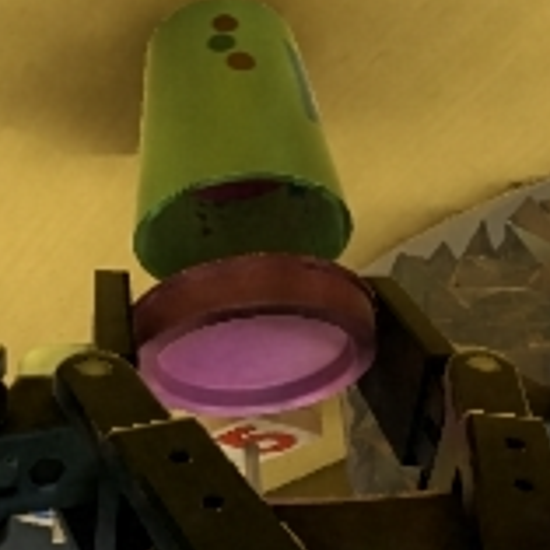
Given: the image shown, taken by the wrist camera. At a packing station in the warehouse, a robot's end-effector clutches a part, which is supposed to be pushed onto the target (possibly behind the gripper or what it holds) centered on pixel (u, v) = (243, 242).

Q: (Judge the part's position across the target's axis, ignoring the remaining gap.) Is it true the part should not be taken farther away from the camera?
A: Yes
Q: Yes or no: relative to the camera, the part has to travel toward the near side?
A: Yes
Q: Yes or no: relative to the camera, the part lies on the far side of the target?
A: Yes
